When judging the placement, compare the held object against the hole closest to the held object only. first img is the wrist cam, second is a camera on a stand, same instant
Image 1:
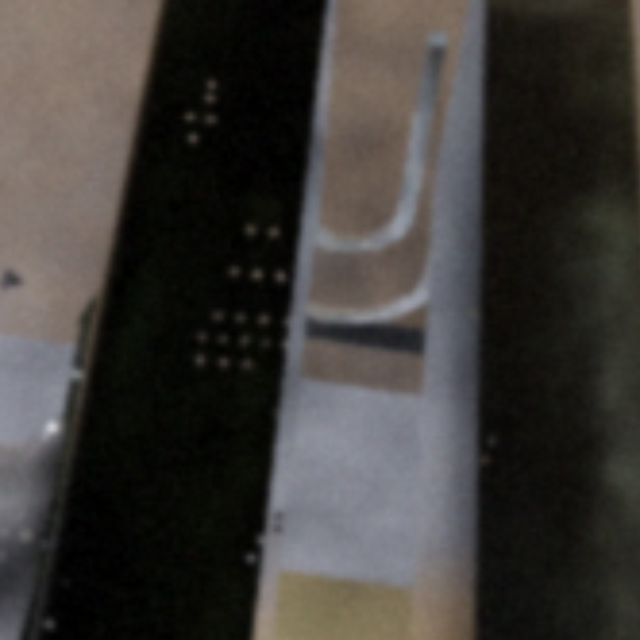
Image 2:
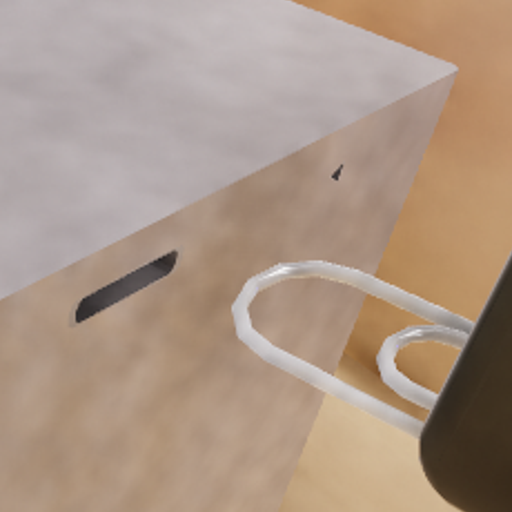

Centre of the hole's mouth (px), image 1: (379, 335)
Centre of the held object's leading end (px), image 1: (354, 320)
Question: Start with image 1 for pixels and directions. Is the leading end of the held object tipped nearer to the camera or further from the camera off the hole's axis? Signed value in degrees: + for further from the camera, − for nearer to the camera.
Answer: 2
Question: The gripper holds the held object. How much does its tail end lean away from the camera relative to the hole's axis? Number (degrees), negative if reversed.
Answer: -2
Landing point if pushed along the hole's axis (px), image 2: (155, 233)
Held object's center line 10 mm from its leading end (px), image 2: (376, 345)
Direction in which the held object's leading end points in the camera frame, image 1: [-0.11, 0.52, 0.85]
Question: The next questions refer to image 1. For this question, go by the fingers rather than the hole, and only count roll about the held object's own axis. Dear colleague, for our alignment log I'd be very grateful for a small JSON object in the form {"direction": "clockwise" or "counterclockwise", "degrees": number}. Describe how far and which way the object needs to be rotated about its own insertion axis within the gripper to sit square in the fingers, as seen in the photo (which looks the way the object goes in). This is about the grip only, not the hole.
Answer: {"direction": "clockwise", "degrees": 8}
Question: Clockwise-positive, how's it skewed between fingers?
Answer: -8°
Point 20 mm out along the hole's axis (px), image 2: (362, 421)
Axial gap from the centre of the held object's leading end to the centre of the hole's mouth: 8.1 mm
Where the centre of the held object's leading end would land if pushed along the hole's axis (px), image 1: (346, 372)
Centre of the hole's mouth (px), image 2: (127, 285)
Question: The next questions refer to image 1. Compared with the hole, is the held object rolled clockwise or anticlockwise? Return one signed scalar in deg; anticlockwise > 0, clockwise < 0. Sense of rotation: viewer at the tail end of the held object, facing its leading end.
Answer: 12
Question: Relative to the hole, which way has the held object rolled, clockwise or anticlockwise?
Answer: Anticlockwise
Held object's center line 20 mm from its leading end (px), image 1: (376, 161)
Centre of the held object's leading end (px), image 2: (246, 282)
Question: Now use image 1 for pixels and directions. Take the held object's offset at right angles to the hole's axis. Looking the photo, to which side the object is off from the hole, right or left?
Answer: Left
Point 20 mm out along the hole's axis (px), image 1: (407, 186)
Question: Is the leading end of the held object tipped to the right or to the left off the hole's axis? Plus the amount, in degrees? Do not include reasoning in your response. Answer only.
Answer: Right, 1°
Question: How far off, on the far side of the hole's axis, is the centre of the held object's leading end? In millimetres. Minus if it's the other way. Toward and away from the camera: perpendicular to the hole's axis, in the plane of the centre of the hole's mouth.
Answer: -3.6
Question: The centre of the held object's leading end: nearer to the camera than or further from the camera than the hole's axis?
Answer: Nearer
